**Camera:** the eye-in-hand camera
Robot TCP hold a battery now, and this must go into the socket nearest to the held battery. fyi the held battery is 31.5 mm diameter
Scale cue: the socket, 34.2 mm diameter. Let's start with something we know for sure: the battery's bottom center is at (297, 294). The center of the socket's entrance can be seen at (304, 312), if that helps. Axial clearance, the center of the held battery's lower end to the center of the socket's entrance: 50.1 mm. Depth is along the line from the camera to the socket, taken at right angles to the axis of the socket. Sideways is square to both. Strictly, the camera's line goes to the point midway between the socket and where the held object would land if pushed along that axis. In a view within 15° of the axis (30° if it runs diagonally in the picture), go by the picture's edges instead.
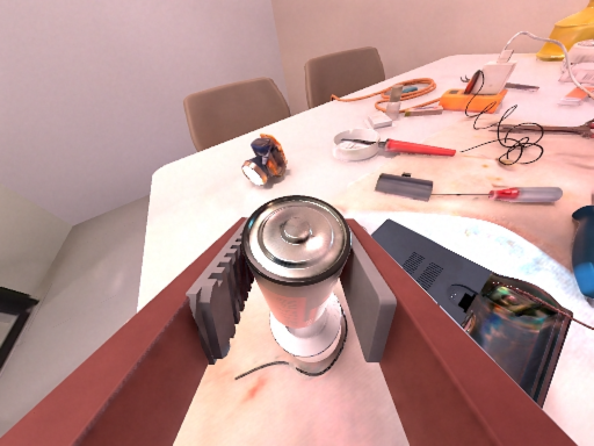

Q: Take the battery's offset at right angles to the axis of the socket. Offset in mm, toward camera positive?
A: 6 mm
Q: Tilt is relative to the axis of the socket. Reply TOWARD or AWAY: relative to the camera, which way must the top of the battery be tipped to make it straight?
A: AWAY
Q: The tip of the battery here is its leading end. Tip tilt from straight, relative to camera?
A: 7° away from the camera.
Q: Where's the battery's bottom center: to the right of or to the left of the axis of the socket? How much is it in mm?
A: right, 1 mm
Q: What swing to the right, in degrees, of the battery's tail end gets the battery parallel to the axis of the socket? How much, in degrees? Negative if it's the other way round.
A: -7
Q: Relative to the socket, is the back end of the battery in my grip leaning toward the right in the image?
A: Yes
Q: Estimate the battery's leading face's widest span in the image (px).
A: 61 px
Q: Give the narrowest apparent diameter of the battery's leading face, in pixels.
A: 59 px
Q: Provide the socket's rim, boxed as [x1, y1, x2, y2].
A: [282, 289, 326, 338]
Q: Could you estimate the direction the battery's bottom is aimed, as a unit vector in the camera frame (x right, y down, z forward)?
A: [0.01, 0.63, 0.77]
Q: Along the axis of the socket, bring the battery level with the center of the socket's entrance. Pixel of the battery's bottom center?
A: (308, 319)
